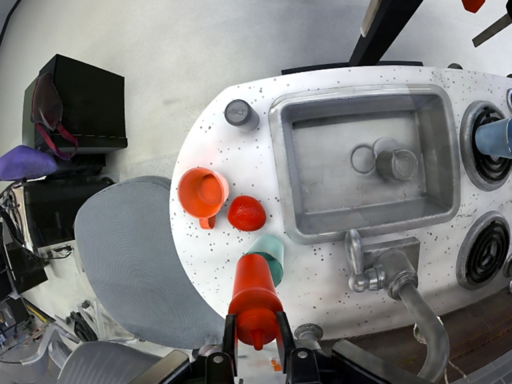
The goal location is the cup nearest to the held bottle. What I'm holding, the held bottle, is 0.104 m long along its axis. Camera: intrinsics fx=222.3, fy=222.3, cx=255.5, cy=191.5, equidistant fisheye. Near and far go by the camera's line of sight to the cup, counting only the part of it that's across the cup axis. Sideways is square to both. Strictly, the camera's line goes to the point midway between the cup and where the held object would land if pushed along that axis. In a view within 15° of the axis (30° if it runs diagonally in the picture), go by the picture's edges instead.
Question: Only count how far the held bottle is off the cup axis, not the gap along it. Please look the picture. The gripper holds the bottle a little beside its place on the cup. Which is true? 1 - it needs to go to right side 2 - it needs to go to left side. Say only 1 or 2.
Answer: 1
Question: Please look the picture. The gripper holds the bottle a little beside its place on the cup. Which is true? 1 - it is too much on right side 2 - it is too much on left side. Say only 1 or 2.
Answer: 2
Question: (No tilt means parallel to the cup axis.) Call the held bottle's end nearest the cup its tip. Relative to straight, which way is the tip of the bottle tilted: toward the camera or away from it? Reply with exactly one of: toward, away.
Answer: away
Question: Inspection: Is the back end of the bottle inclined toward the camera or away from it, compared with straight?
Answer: The back end is inclined 5° toward the camera.
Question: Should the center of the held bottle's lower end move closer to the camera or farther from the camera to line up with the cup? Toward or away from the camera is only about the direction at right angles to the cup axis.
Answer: Farther
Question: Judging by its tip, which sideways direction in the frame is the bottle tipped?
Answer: Left
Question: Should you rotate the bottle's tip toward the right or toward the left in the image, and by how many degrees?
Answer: Toward the right, 13°
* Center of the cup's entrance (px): [259, 272]
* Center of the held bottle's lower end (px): [252, 267]
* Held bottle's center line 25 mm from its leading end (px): [253, 280]
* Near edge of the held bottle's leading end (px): [257, 253]
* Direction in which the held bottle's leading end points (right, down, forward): [-0.05, -0.14, 0.99]
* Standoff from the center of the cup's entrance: 8.7 mm
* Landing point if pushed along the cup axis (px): [254, 263]
